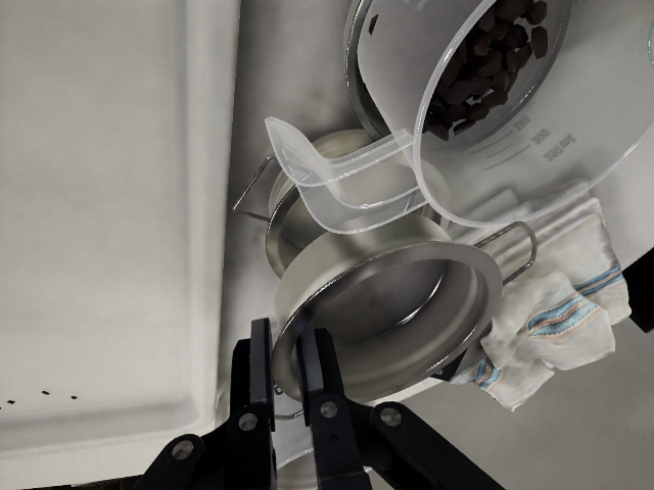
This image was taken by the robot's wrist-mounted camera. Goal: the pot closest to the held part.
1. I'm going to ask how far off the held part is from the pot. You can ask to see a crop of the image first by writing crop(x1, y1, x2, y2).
crop(180, 40, 560, 420)
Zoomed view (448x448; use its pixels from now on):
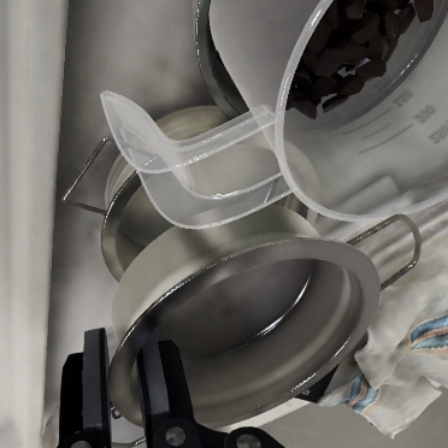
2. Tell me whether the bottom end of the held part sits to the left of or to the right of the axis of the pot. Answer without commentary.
Left
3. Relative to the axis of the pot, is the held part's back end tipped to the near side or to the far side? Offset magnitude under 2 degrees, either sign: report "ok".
ok
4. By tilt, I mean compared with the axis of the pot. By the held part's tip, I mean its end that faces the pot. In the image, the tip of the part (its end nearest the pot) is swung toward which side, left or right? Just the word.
left
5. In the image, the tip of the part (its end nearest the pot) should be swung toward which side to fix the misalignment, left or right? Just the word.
right
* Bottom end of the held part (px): (218, 290)
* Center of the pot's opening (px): (214, 232)
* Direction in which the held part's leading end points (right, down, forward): [-0.31, -0.63, 0.72]
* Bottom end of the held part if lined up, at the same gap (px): (238, 283)
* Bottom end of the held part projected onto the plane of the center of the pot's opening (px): (196, 238)
